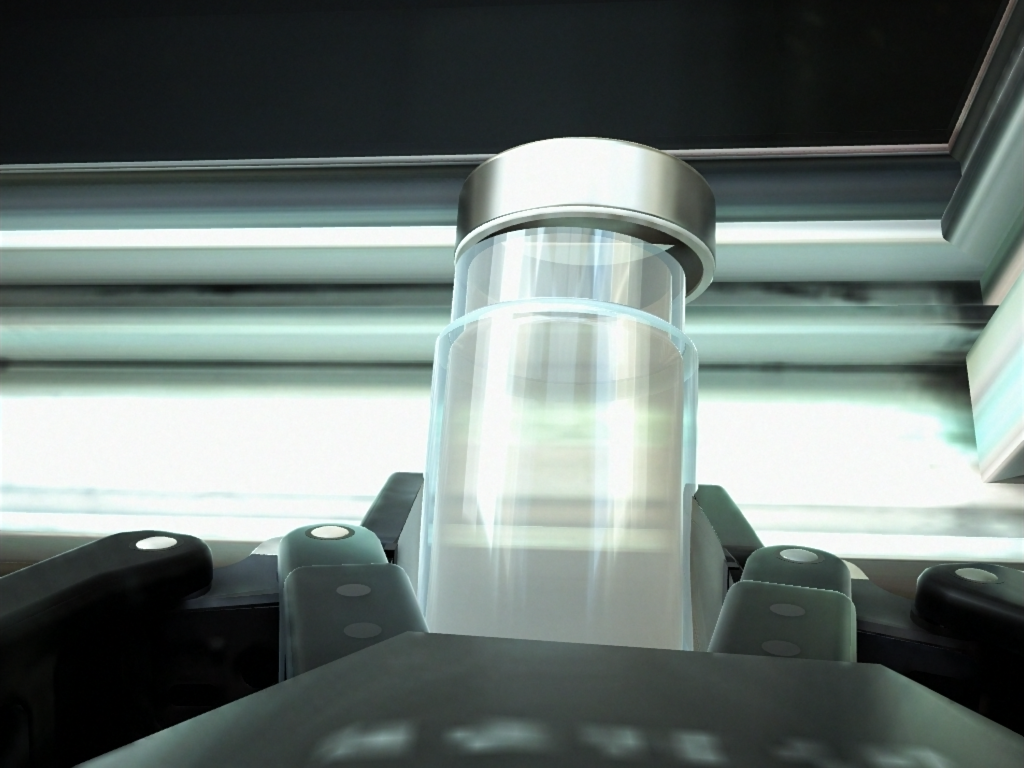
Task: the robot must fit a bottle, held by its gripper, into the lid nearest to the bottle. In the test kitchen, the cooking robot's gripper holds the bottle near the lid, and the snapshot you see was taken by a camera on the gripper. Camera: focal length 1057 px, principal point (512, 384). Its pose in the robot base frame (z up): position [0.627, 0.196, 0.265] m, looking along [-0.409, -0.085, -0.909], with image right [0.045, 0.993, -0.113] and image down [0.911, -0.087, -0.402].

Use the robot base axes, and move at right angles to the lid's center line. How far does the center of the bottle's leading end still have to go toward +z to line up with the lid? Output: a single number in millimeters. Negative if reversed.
-2.2

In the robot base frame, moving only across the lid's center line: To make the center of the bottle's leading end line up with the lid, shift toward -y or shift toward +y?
+y

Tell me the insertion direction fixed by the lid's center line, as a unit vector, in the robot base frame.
[-0.99, 0.11, 0.07]

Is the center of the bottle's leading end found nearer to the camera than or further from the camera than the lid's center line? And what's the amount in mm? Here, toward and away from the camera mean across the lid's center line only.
nearer, 2.1 mm

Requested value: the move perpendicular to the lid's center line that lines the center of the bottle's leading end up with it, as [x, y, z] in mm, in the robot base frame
[0.1, 2.1, -2.2]
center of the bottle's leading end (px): (569, 279)
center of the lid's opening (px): (583, 272)
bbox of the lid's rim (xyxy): [466, 216, 703, 319]
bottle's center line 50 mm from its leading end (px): (556, 577)
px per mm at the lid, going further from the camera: 2.5
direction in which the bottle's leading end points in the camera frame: [0.06, -0.94, 0.33]
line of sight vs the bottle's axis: 65 degrees
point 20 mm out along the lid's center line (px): (579, 383)
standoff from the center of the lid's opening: 2.2 mm
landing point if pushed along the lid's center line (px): (569, 267)
